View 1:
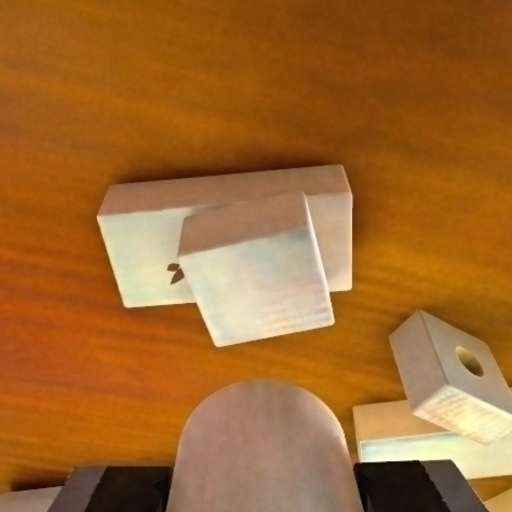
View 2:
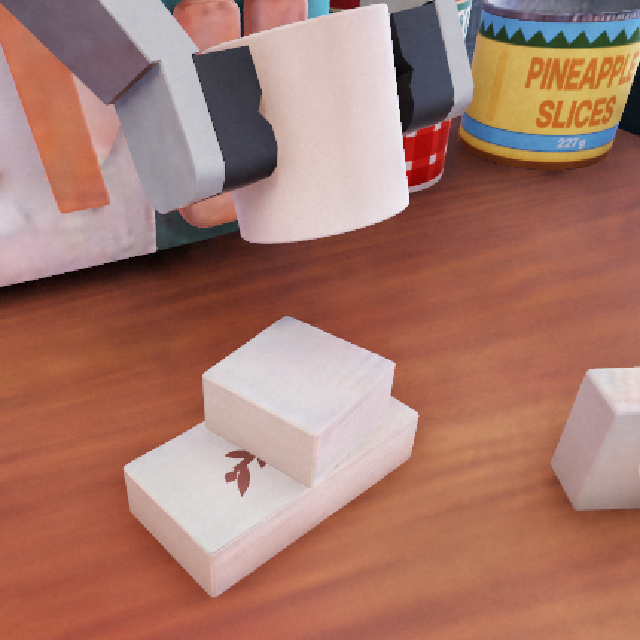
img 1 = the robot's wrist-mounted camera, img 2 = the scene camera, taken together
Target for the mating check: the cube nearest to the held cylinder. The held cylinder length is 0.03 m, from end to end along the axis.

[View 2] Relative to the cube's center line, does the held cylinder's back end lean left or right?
Left
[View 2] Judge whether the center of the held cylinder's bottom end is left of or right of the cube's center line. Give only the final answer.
Right
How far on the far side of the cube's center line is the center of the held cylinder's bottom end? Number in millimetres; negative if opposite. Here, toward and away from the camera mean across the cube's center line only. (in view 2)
-3.7
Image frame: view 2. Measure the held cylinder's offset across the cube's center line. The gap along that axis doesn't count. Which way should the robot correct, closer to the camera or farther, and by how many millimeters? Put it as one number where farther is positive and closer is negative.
+3.7 mm
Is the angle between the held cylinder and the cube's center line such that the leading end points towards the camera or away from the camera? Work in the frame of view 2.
Towards
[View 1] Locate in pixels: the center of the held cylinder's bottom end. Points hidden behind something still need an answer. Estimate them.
[262, 452]
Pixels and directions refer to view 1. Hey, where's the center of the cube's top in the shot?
[259, 292]
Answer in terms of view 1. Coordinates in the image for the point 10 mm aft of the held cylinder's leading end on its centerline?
[263, 497]
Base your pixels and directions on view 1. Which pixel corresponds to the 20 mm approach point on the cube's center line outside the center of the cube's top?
[261, 363]
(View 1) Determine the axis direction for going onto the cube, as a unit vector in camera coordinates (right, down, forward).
[0.00, -0.54, 0.84]
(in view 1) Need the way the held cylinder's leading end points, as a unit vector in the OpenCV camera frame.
[0.01, -0.23, 0.97]
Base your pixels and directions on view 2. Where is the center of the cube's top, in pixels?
[299, 367]
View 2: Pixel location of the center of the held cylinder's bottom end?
[323, 218]
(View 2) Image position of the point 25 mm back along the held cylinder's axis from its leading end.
[297, 61]
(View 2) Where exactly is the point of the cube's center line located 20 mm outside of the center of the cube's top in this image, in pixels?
[303, 285]
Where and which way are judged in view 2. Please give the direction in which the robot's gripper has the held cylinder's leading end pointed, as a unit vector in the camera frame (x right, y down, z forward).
[0.22, 0.89, 0.40]
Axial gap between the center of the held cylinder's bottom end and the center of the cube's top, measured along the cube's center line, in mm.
35.6 mm
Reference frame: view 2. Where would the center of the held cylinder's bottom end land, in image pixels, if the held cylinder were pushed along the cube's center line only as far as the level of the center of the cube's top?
[312, 379]
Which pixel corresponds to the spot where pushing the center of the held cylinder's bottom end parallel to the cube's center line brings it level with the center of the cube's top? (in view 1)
[257, 308]
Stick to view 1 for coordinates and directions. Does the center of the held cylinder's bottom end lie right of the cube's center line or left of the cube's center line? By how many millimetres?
Left, 0.4 mm
